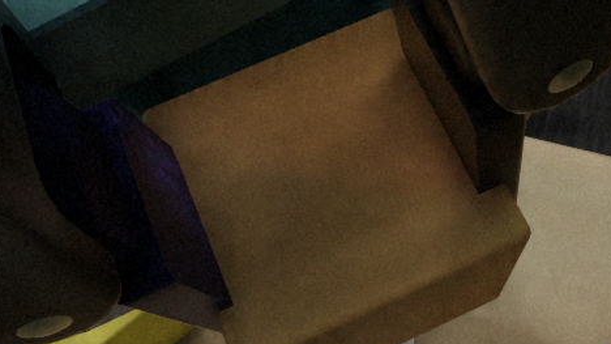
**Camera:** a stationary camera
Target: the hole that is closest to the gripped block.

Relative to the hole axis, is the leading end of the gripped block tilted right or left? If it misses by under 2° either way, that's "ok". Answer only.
ok
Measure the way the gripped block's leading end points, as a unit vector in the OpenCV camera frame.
[-0.43, -0.86, 0.29]
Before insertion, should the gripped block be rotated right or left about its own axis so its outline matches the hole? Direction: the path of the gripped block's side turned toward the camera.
Left
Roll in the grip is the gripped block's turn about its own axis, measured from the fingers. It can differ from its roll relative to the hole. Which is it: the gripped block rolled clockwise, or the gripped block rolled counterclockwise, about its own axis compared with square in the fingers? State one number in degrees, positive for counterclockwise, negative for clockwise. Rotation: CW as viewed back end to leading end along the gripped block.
-5.8
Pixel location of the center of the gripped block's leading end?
(300, 118)
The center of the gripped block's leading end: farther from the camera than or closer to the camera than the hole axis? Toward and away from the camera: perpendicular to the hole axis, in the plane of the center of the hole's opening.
Farther
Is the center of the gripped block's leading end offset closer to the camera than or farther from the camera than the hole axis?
Farther
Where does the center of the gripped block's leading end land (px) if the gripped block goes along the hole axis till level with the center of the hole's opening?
(292, 103)
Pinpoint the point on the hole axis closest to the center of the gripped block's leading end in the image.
(299, 116)
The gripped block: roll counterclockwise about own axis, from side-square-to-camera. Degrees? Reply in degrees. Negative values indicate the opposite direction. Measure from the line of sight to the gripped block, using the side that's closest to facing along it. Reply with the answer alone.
-1.1
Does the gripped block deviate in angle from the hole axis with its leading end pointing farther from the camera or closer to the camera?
Closer
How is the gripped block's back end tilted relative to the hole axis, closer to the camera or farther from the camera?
Farther
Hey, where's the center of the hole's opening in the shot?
(291, 101)
